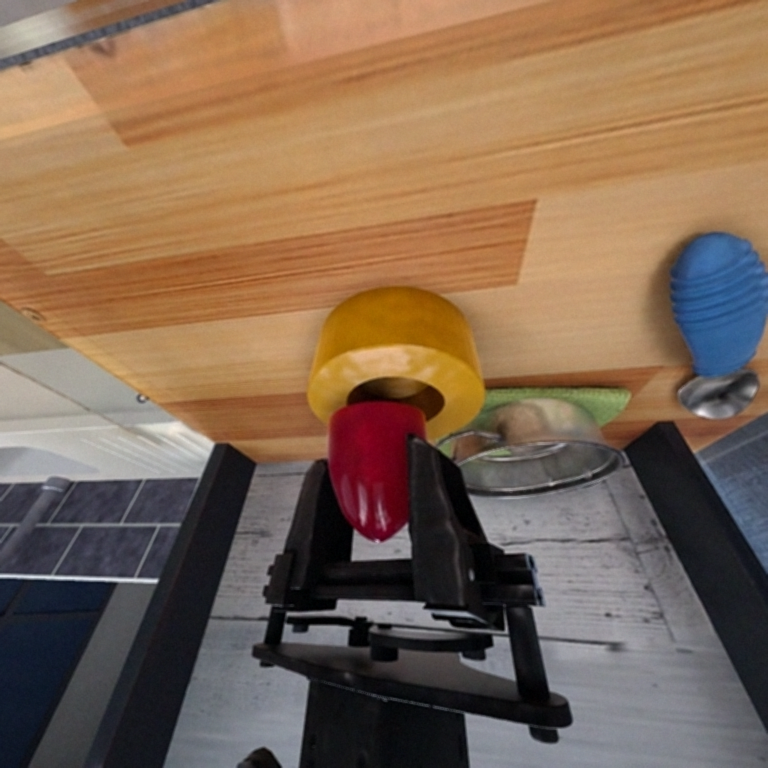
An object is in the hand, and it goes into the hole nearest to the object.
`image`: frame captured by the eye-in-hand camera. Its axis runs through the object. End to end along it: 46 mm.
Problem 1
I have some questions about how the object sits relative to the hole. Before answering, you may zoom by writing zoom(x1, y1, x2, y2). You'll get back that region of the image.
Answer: zoom(260, 300, 540, 580)
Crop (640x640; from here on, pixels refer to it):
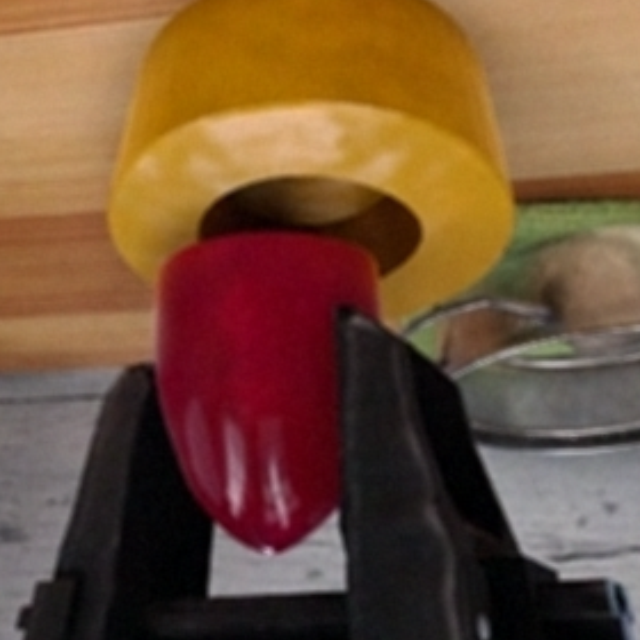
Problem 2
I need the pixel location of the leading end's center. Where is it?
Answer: [266, 278]
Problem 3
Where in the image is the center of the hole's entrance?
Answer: [308, 244]
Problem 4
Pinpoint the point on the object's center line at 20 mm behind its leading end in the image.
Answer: [271, 385]
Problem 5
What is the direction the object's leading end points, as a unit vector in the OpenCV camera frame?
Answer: [-0.06, -0.87, 0.49]
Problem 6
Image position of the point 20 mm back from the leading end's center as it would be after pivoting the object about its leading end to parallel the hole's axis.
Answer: [261, 380]
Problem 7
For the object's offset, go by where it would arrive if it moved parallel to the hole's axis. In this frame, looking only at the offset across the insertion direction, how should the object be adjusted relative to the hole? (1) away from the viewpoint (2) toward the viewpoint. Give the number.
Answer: 2
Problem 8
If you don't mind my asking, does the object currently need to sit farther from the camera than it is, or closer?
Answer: closer
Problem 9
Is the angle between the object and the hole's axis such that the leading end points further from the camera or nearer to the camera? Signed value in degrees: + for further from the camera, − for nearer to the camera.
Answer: -7
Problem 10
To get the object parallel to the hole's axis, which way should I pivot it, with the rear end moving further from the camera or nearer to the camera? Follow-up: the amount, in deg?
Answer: 7° nearer
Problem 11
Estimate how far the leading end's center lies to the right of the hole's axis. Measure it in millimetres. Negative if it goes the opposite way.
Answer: -7.9
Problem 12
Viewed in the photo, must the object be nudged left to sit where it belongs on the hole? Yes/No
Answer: No
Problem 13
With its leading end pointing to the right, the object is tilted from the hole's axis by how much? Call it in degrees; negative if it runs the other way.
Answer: -5
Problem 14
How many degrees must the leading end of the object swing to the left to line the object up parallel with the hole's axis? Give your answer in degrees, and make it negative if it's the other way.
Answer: -5
